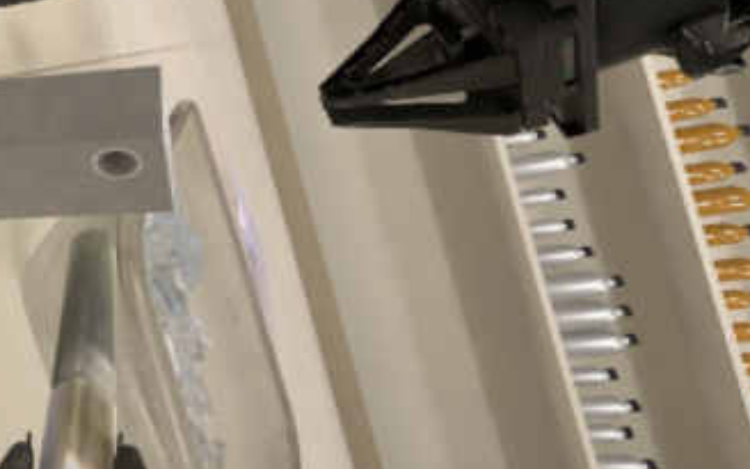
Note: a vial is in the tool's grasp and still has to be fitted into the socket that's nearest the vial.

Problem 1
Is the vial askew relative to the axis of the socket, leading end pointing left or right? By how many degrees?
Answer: 0°

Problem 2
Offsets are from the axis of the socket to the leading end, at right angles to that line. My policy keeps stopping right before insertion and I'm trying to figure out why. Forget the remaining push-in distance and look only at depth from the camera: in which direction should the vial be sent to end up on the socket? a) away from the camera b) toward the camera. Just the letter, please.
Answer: a

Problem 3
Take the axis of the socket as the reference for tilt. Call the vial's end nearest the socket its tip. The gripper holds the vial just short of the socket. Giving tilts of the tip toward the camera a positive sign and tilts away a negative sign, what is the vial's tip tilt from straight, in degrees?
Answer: -26°

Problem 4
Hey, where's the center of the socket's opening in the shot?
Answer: (117, 163)

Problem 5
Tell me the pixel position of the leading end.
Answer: (93, 247)

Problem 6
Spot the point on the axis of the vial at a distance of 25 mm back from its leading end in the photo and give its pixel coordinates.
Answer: (89, 304)

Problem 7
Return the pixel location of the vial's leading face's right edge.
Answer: (116, 248)

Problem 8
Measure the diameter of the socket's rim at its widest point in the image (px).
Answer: 42 px

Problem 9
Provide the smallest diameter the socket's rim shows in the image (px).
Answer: 25 px

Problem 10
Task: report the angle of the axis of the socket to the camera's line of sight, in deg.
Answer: 54°

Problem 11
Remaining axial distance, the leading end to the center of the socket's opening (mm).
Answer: 35.5 mm

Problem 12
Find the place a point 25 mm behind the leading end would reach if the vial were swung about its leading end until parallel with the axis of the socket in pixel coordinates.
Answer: (87, 329)

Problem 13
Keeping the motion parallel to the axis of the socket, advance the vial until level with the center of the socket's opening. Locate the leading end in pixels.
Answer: (99, 155)
